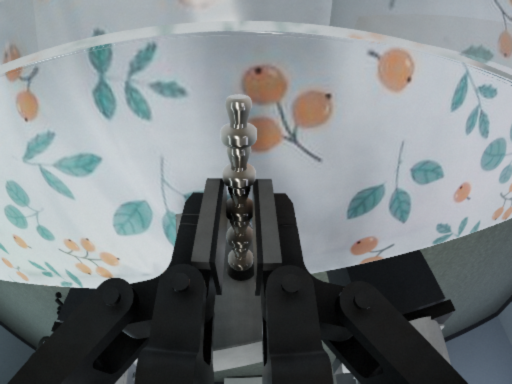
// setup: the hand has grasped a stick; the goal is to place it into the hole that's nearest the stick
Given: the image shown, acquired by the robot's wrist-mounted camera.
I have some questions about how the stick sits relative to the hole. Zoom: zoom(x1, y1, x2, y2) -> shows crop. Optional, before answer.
zoom(170, 190, 290, 310)
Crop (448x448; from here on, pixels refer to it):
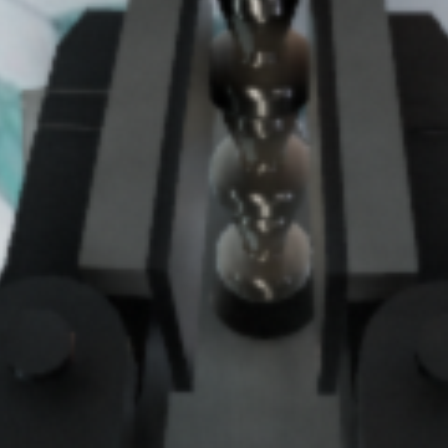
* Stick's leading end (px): (264, 270)
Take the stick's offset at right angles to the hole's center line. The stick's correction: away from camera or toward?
Toward the camera.
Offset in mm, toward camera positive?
-2 mm
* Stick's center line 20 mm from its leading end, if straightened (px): (261, 163)
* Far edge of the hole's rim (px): (265, 252)
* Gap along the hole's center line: 3 mm
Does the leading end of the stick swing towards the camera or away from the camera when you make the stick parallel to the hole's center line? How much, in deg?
1 degree towards
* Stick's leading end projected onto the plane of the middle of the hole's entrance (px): (265, 285)
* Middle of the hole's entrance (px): (266, 294)
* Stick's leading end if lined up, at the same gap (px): (265, 280)
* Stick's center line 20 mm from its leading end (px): (261, 164)
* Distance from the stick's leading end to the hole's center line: 2 mm
